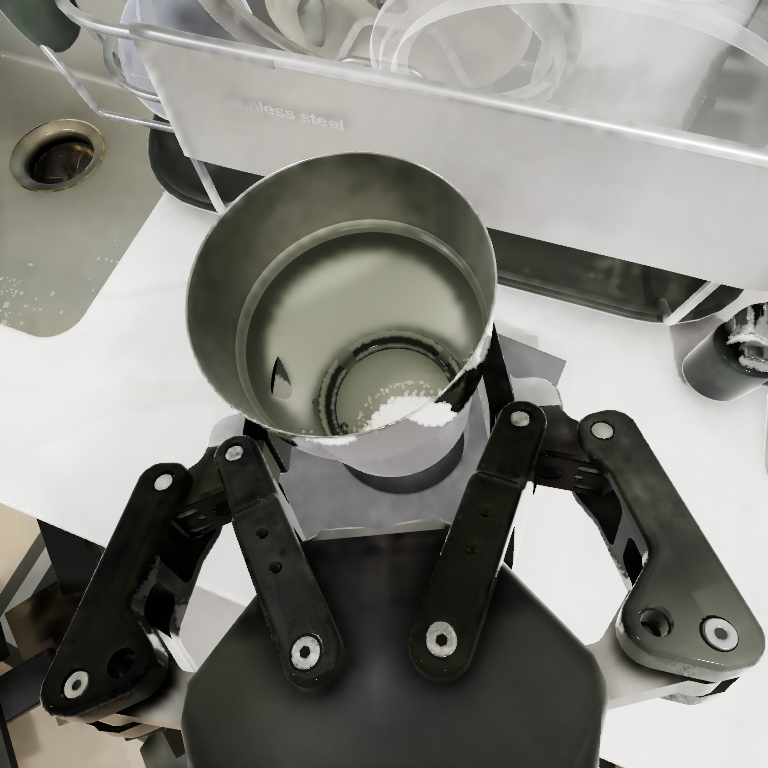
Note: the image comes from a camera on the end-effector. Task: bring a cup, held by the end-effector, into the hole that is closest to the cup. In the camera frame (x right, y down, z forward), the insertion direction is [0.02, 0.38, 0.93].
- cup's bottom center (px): (394, 404)
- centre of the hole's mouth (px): (400, 425)
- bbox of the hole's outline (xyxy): [332, 363, 468, 494]
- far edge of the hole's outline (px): (400, 363)
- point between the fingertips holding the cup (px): (377, 341)
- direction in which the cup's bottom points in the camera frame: [0.15, 0.30, 0.94]
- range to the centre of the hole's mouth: 23.6 cm
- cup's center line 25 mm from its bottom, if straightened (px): (393, 379)
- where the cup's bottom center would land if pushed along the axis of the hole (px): (394, 427)
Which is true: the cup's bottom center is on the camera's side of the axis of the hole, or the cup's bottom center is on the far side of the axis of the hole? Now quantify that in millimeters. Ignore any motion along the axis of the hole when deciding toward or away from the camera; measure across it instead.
0.8 mm to the camera's side
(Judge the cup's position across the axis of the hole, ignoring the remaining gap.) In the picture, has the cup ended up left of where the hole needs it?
Yes
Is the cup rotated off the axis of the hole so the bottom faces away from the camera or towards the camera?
away
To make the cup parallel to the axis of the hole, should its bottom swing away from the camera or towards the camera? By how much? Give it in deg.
4° towards
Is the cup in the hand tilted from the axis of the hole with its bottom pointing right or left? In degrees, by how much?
7° right
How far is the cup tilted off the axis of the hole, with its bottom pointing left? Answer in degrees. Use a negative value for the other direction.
-7
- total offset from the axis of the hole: 2.6 mm
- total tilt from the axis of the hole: 8°
